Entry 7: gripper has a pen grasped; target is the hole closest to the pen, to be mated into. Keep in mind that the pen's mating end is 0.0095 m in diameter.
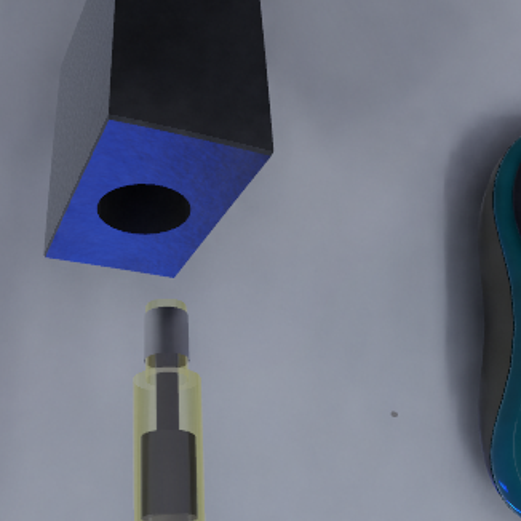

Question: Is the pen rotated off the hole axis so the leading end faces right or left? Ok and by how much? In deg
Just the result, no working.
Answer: left, 1°
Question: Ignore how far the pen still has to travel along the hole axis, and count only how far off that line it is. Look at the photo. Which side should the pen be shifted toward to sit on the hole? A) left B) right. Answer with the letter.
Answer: A
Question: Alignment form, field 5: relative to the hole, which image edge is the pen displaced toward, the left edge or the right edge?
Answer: Right edge
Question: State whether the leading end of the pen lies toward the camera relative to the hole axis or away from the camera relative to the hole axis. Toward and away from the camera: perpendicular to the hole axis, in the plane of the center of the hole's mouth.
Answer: away
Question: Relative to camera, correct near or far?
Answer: Near
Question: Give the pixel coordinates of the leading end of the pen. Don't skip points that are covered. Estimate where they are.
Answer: (165, 307)
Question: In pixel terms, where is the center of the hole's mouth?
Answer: (143, 210)
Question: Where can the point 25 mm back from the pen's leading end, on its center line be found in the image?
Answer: (168, 474)
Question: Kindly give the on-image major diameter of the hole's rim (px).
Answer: 94 px
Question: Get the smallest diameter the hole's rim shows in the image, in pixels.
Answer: 51 px
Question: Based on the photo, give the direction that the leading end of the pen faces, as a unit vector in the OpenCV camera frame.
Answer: [-0.02, -0.95, 0.31]
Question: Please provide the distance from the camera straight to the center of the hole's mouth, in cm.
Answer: 11.9 cm
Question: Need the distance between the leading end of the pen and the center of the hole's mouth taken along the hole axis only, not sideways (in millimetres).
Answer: 13 mm
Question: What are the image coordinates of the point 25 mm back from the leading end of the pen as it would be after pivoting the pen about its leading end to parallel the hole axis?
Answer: (165, 474)
